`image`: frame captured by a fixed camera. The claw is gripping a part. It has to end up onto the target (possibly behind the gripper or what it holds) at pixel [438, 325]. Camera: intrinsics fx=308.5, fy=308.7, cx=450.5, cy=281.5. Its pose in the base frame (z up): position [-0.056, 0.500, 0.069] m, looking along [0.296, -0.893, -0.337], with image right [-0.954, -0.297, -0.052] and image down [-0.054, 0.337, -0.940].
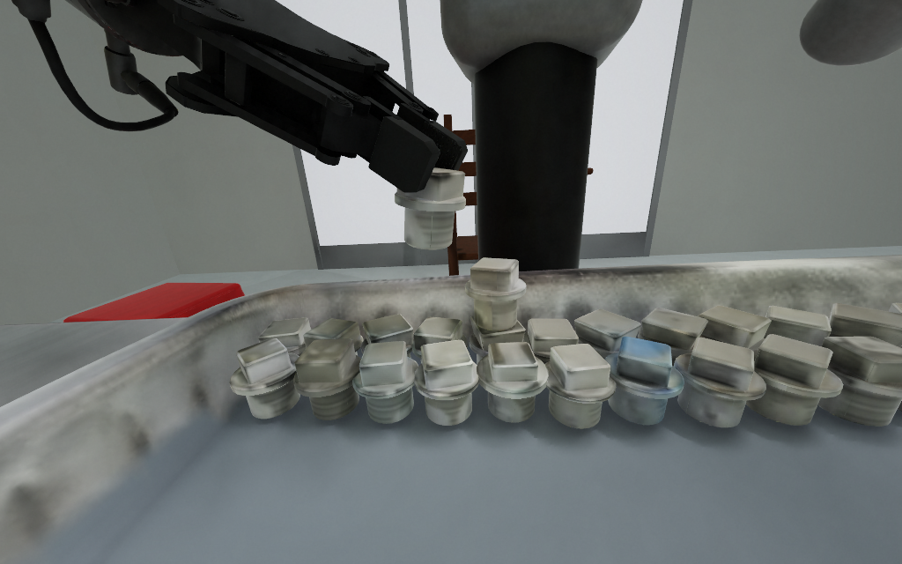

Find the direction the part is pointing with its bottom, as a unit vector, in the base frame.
[0.16, -0.04, -0.99]

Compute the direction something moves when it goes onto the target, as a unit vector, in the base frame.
[0.00, 0.00, -1.00]

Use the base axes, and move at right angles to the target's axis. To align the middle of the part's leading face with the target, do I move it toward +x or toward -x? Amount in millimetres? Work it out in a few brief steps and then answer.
Move to the right ≈ 1.8 mm, along [-0.93, -0.37, 0.00]
Move further from the camera ≈ 4.4 mm, along [0.37, -0.93, 0.00]
x: 1.8 × -0.93 + 4.4 × 0.37 = 0.0 mm
=> 0.0 mm

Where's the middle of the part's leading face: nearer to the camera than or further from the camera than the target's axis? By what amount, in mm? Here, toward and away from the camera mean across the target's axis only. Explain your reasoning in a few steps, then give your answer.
Bottom at (428, 242), target at (438, 325)
Gap along the axis ≈ 40.4 mm
Pushed straight on, it lands at (434, 329)
Its miss has a component of 4.5 px nearer to the camera
Scale that way ≈ 1.02 px/mm
Offset = 4.5 / 1.02 = 4.4 mm
=> nearer, 4.4 mm

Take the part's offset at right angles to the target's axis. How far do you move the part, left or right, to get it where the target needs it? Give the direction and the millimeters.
1.8 mm right

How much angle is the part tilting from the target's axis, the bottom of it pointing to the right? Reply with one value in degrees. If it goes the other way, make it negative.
-7

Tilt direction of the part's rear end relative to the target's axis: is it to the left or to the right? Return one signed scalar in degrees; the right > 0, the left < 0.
7

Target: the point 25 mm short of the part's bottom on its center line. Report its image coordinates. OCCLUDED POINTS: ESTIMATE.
(431, 179)

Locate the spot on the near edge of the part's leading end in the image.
(428, 250)

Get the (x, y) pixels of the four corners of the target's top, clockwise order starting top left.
(427, 314), (462, 318), (451, 336), (412, 332)

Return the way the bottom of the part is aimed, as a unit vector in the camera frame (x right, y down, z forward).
[-0.08, 0.90, 0.42]
